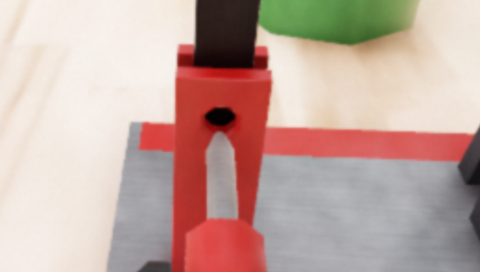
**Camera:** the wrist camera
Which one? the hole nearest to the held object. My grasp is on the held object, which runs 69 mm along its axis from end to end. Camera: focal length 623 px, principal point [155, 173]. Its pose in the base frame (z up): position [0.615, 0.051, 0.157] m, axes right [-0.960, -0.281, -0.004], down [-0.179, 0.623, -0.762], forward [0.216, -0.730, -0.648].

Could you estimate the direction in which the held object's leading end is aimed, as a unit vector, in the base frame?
[0.23, -0.97, 0.01]
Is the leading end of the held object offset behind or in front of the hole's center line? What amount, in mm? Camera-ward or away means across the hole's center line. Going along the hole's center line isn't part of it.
in front, 3 mm
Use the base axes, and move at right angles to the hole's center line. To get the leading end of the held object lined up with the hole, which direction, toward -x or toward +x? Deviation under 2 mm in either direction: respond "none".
none
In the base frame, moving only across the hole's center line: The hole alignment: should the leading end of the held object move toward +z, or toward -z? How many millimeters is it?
-z, 3 mm
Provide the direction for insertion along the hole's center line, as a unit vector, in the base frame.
[0.22, -0.98, 0.00]
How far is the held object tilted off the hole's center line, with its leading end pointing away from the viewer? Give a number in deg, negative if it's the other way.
-1
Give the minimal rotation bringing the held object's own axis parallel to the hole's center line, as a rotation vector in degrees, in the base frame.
[1, 0, -1]
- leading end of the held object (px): [219, 135]
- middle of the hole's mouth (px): [220, 122]
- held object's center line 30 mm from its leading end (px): [223, 232]
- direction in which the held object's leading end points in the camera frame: [0.05, -0.66, 0.75]
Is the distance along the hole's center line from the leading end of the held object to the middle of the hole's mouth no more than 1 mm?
no
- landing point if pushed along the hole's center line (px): [219, 113]
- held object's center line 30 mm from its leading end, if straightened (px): [221, 230]
